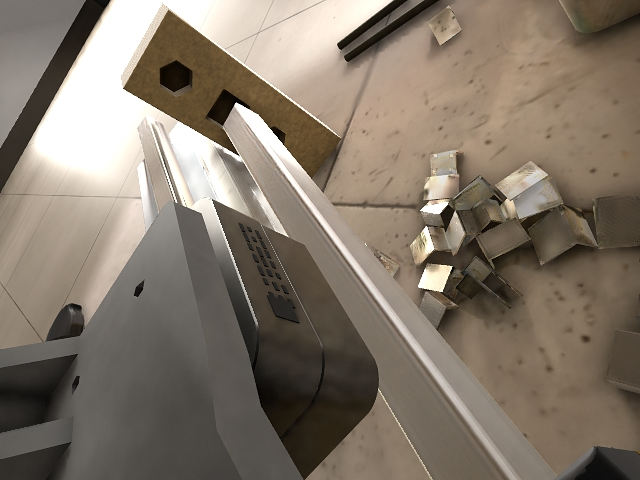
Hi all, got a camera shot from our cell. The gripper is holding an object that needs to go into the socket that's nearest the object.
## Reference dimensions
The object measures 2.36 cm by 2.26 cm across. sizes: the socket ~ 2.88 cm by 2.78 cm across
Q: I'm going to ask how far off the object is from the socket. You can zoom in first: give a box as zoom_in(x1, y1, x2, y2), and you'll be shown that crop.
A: zoom_in(190, 50, 300, 160)
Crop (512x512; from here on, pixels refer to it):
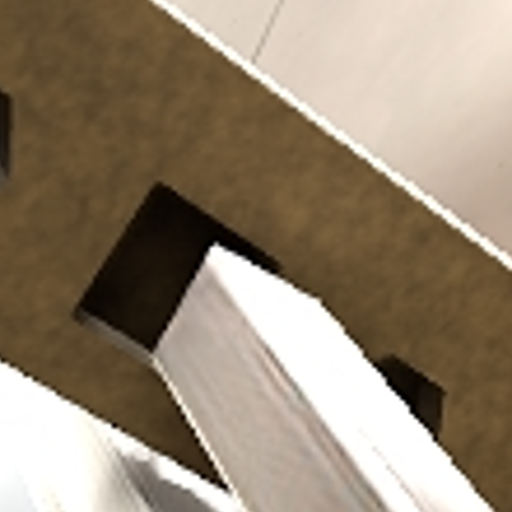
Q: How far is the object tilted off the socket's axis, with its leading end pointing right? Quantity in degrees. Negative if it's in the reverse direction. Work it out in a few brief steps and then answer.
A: Leading end at [236, 331]
50 mm back along its center line: [308, 432]
If it were straight, that would be at [316, 433]
The difference has a component of 7.5 px left
At about 6.04 px/mm, that's 7.5 / 6.04 = 1.2 mm
Its back end leans asin(1.2 / 50) = 1° that way, so its leading end points right
Answer: 1
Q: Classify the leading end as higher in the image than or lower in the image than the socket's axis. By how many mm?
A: lower, 6.3 mm
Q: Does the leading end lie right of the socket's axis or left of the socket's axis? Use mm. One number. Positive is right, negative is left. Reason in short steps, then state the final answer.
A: Leading end at [236, 331], socket at [178, 291]
Gap along the axis ≈ 6.9 mm
Pushed straight in, it lands at [227, 318]
Its miss has a component of 45.1 px right
Scale that way ≈ 5.46 px/mm
Offset = 45.1 / 5.46 = 8.3 mm
Answer: 8.3
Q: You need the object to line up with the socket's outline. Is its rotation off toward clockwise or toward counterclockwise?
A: It's off toward counterclockwise.
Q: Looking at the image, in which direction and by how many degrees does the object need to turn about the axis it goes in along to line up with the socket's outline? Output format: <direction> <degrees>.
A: clockwise 5
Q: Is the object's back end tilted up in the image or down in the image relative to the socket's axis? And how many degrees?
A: 0 degrees
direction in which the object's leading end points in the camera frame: [-0.37, -0.54, 0.76]
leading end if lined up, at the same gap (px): [187, 303]
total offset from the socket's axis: 10.4 mm
